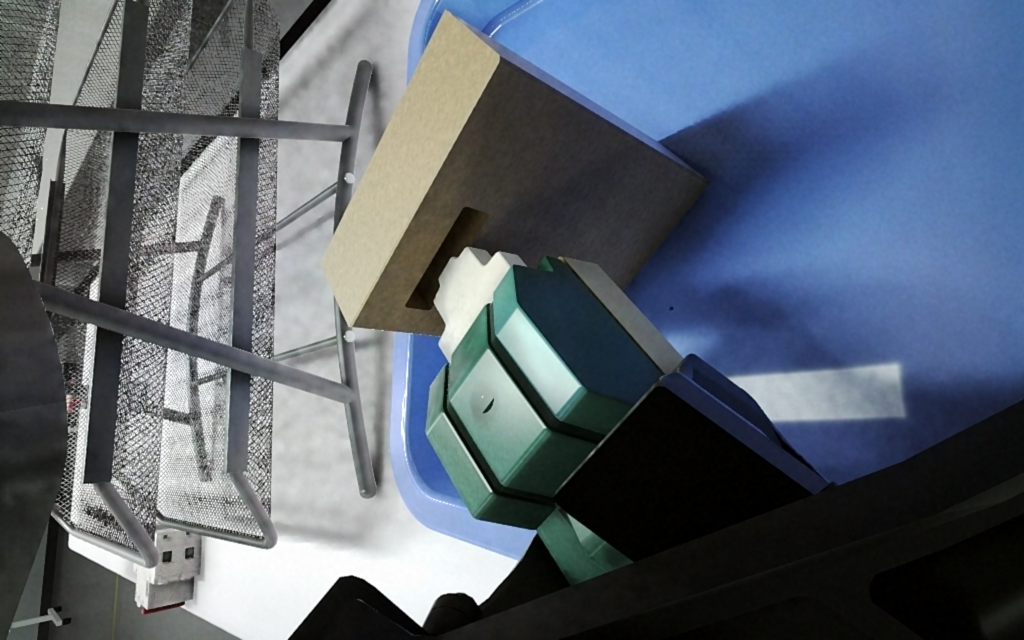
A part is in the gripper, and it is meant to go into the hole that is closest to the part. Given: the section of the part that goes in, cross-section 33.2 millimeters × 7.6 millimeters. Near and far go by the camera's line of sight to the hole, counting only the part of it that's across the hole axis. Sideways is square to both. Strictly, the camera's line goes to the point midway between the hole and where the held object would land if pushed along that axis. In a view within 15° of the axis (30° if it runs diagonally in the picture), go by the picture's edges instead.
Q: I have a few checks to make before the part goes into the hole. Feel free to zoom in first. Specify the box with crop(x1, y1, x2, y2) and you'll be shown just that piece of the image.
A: crop(320, 180, 670, 530)
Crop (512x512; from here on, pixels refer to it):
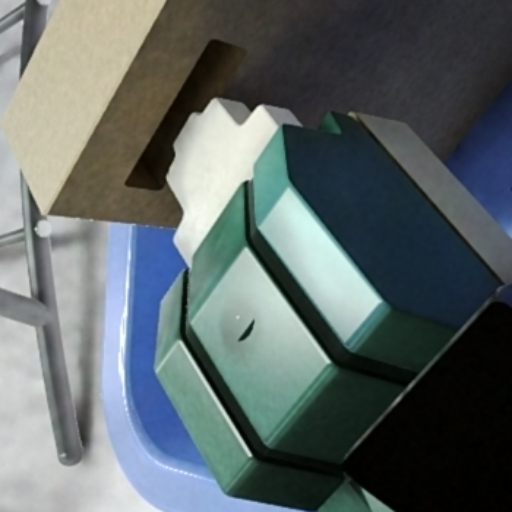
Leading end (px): x=196, y=130
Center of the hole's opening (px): x=184, y=119
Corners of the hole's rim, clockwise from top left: x=211, y=37, x=249, y=50, x=161, y=191, x=122, y=185
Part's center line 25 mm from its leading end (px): x=259, y=220
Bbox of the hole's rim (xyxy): [122, 37, 249, 191]
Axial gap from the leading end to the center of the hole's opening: 1.3 mm
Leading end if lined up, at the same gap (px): x=187, y=123
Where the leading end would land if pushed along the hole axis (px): x=193, y=126
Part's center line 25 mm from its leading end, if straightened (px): x=256, y=217

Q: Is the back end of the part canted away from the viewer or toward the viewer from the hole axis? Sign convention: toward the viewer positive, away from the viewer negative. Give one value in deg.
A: -2

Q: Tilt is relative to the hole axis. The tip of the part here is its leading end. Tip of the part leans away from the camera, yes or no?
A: No

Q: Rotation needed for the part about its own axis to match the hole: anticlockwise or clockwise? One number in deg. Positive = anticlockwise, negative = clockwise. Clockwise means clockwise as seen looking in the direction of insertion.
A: -1

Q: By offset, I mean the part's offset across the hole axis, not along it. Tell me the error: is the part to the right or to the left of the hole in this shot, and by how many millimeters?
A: To the right, 0.8 millimeters

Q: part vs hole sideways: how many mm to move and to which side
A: 0.8 mm, left

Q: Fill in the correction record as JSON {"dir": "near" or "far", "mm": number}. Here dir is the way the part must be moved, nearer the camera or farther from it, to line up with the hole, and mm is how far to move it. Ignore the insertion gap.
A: {"dir": "near", "mm": 2.9}

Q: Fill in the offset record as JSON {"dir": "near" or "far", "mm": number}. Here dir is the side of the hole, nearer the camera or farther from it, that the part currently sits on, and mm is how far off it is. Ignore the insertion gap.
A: {"dir": "far", "mm": 2.9}
